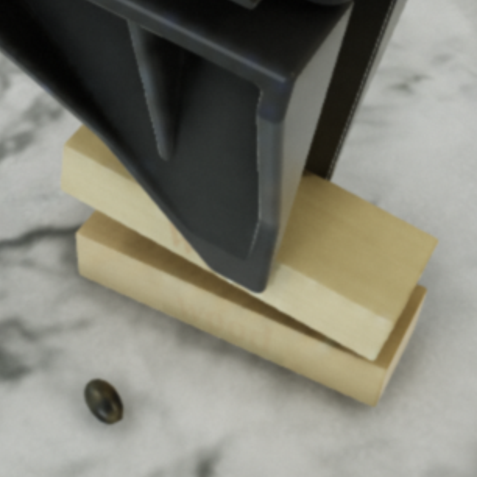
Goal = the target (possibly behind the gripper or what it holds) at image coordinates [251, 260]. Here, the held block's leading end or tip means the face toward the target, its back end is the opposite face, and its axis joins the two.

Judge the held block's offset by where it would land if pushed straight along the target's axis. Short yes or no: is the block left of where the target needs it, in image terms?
Yes
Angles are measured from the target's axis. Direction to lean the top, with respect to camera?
Away from the camera.
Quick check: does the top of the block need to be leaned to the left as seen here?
Yes.
